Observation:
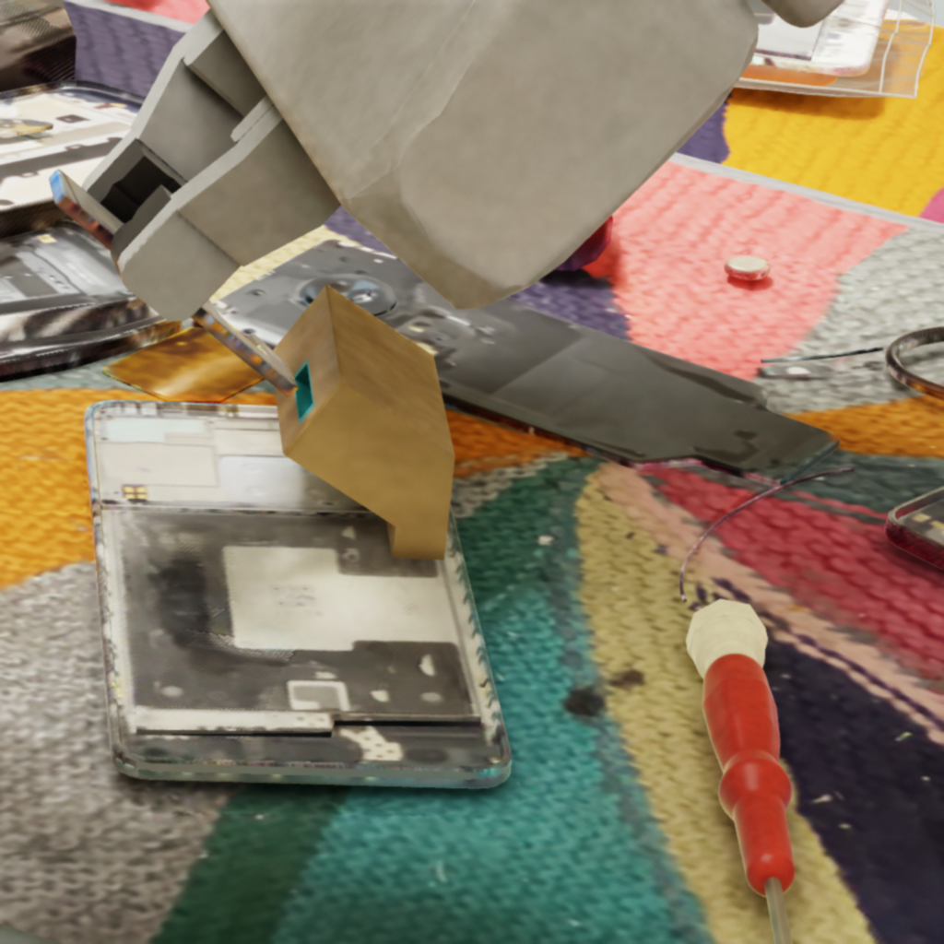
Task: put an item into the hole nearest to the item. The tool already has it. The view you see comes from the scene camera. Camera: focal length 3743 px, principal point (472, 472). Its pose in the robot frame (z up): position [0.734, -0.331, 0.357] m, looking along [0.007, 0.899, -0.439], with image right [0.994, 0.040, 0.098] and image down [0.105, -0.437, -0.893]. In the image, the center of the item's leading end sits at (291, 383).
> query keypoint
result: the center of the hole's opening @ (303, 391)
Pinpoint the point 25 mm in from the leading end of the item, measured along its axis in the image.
(204, 309)
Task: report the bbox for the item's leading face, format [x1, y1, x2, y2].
[279, 365, 302, 401]
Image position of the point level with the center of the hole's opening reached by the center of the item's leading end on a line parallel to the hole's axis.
(309, 395)
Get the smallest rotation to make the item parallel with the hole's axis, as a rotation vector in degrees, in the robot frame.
[-1, -9, -4]
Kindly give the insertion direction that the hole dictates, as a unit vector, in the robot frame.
[0.83, 0.12, -0.54]
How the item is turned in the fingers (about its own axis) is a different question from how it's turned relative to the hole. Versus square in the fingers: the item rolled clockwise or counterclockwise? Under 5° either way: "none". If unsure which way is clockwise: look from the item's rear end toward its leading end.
none
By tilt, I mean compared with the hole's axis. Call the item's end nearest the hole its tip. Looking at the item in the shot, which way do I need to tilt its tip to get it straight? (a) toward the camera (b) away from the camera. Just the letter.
a
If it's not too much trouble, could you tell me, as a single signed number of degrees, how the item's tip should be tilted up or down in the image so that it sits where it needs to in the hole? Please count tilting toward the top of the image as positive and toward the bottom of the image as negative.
+6°
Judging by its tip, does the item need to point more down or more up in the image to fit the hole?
up
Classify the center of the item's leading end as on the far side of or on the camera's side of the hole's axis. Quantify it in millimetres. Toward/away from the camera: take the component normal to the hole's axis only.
5 mm to the camera's side
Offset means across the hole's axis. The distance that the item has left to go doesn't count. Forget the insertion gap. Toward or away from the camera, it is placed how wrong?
Too much toward the camera
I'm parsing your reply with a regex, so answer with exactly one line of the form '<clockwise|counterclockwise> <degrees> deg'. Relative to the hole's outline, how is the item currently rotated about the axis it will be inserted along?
counterclockwise 7 deg
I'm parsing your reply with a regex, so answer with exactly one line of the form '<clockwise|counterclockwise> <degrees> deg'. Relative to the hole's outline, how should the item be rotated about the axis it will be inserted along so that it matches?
clockwise 7 deg
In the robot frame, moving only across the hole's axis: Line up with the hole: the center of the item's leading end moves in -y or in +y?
+y
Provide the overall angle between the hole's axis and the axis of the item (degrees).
10
